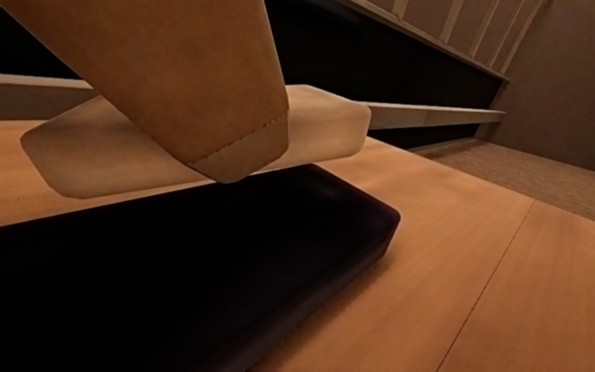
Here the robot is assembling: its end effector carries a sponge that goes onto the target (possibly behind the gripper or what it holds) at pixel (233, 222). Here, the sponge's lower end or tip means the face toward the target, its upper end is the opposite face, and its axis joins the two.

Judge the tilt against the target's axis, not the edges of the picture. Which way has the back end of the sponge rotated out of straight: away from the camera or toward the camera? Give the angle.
Toward the camera, 2°

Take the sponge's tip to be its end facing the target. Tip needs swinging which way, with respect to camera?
Toward the camera.

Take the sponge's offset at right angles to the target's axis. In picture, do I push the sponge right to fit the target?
Yes

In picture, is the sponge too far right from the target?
No

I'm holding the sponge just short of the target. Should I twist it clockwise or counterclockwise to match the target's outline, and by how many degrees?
Counterclockwise, 20 degrees.

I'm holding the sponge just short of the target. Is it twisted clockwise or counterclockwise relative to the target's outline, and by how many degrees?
Clockwise, 20 degrees.

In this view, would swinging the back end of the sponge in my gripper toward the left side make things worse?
Yes

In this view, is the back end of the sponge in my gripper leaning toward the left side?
Yes

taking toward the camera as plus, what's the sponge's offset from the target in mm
-35 mm
